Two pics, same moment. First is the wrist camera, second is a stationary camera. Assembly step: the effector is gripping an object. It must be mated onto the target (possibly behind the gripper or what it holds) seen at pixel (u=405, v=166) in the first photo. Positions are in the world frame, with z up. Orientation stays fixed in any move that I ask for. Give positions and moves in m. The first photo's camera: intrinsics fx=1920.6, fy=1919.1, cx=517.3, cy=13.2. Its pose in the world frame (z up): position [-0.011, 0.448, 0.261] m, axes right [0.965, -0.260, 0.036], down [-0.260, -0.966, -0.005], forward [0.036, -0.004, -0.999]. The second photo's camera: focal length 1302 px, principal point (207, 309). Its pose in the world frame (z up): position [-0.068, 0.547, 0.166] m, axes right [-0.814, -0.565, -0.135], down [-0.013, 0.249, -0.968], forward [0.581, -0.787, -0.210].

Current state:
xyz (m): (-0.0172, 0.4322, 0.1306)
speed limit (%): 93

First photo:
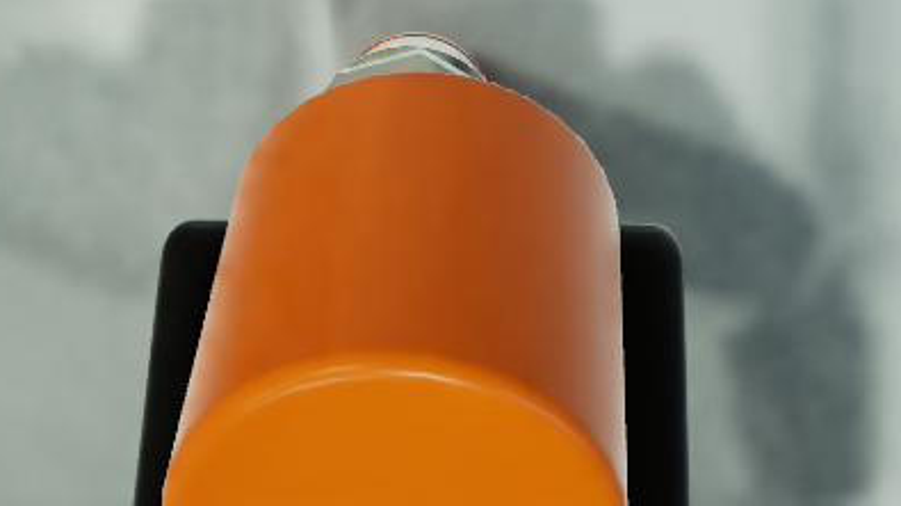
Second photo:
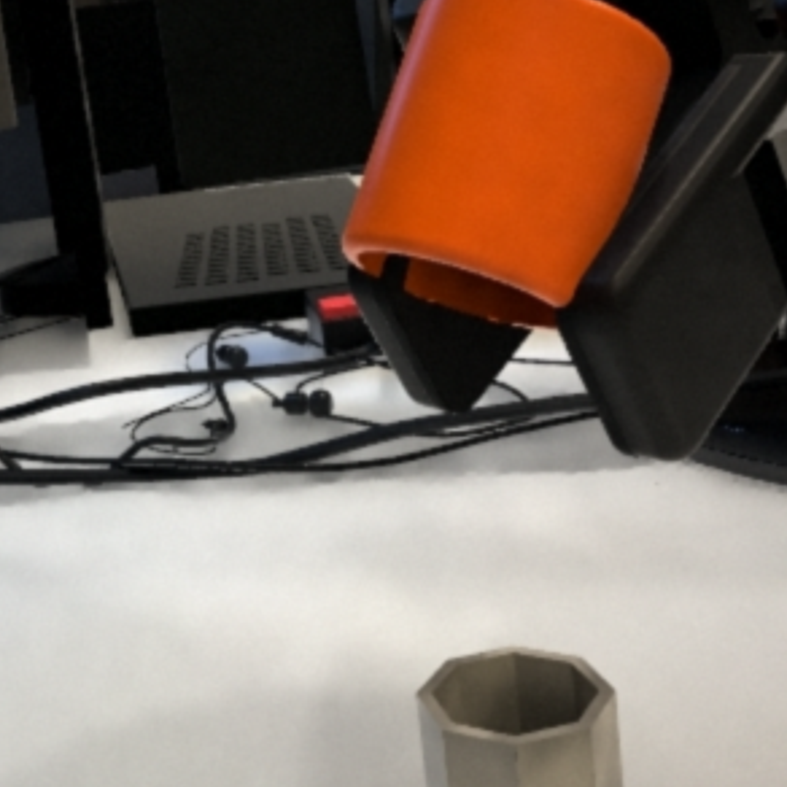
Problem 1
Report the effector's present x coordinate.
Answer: -0.0172 m
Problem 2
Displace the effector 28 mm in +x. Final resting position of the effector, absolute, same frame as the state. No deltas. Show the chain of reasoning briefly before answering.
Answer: Now at (-0.0172, 0.4322, 0.1306)
Move by (0.0280, 0.0000, 0.0000)
x: -0.0172 + 0.0280 = 0.0108
y: 0.4322 + 0.0000 = 0.4322
z: 0.1306 + 0.0000 = 0.1306
Answer: (0.0108, 0.4322, 0.1306)
